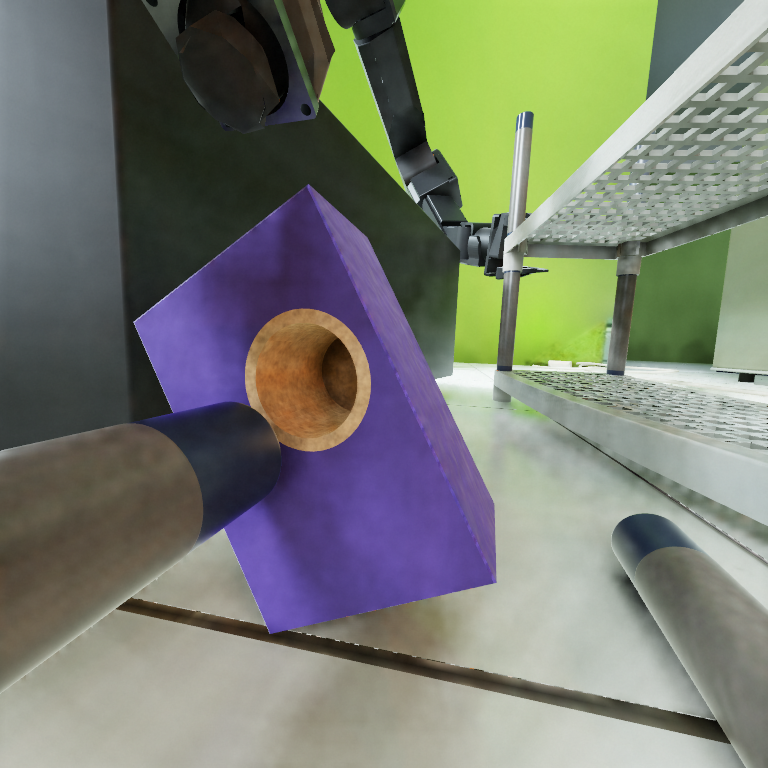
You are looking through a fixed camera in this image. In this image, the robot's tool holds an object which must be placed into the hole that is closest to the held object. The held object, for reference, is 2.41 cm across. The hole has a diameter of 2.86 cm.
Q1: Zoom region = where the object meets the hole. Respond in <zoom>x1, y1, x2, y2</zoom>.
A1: <zoom>30, 220, 470, 660</zoom>
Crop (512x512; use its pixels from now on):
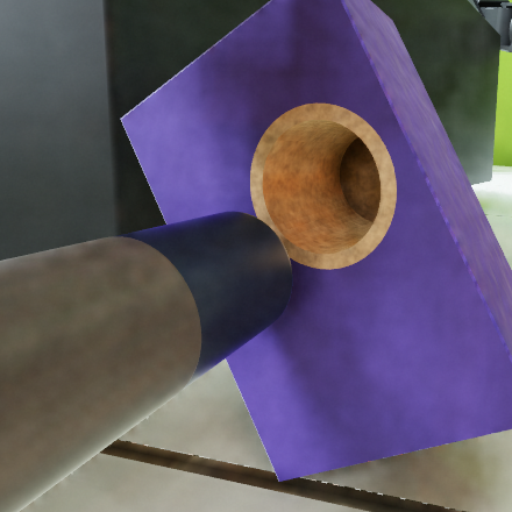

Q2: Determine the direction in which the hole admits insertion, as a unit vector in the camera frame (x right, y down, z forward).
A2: [0.31, -0.10, 0.95]

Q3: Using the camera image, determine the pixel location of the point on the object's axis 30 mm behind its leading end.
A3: (64, 350)

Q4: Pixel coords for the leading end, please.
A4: (239, 271)

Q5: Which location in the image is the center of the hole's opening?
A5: (318, 187)

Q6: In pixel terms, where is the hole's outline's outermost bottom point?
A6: (338, 252)

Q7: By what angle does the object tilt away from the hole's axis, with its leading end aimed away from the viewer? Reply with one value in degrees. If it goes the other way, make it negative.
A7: 3.1

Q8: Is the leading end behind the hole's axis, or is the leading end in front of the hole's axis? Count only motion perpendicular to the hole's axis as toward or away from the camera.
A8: Behind

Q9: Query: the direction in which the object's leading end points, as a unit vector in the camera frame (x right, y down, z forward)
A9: [0.25, -0.11, 0.96]

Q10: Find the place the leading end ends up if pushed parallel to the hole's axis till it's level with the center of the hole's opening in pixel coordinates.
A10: (279, 255)
